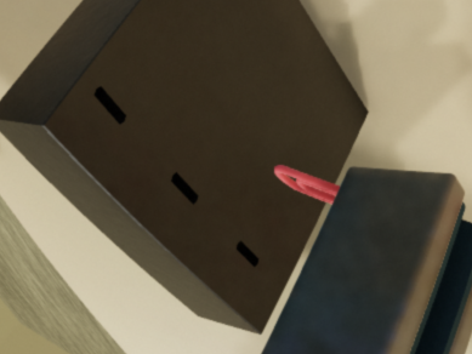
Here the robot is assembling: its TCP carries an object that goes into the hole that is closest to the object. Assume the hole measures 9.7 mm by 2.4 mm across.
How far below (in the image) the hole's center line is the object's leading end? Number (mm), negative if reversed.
-5.7
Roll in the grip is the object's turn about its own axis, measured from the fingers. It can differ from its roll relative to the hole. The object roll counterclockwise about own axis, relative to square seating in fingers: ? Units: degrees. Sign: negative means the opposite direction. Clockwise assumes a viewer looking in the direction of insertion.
1
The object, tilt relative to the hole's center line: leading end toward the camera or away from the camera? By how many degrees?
away, 6°
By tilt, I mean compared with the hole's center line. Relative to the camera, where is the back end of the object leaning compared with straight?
Toward the camera
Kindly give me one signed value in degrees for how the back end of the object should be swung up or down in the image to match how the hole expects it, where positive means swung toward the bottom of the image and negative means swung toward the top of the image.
-12°
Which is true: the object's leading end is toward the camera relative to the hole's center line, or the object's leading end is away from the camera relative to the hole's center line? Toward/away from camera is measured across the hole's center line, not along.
away
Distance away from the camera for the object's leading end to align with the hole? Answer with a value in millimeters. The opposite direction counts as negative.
-1.2
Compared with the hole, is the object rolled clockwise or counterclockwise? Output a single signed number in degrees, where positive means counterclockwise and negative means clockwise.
4
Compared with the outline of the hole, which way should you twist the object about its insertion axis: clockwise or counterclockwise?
Twist it clockwise.
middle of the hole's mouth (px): [184, 188]
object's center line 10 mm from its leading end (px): [313, 187]
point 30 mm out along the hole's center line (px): [293, 204]
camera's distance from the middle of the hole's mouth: 15.9 cm
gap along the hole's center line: 24.2 mm
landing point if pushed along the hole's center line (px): [192, 163]
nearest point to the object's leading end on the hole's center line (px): [270, 201]
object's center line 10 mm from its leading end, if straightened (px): [318, 177]
